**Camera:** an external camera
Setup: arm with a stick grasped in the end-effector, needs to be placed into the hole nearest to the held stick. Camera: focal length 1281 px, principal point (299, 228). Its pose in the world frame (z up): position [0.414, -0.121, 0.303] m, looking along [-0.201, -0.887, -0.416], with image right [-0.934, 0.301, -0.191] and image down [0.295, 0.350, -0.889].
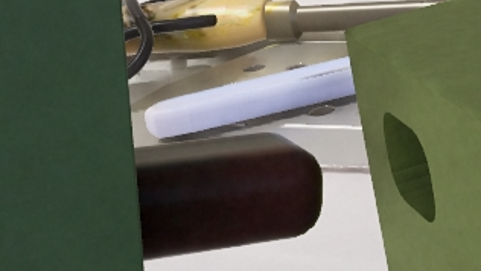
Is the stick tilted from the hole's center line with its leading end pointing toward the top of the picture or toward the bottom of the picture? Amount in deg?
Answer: down, 8°
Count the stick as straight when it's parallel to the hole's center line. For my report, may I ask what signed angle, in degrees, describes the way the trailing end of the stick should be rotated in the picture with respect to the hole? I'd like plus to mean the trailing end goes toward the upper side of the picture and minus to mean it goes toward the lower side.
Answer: -8°
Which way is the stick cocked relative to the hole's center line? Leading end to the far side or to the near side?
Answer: far side
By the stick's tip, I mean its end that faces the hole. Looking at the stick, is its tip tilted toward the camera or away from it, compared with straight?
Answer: away
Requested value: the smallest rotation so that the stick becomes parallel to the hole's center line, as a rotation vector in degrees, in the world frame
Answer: [0, 12, -7]
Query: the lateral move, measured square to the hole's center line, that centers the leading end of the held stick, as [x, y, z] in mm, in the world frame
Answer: [0.0, 1.4, -1.5]
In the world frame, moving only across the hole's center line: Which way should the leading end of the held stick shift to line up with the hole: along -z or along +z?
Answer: -z
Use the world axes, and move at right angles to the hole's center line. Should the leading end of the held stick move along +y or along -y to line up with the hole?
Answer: +y
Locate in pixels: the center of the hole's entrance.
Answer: (408, 166)
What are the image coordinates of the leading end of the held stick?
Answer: (308, 179)
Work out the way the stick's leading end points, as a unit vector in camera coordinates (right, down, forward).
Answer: [0.91, -0.14, 0.40]
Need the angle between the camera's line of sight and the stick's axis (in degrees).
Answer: 66°
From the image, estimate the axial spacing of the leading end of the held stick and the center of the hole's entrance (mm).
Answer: 11.7 mm
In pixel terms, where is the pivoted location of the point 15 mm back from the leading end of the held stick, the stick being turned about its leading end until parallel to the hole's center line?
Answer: (183, 218)
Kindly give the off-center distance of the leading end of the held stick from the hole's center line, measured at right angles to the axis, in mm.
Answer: 2.1 mm
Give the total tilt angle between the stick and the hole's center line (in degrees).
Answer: 15°
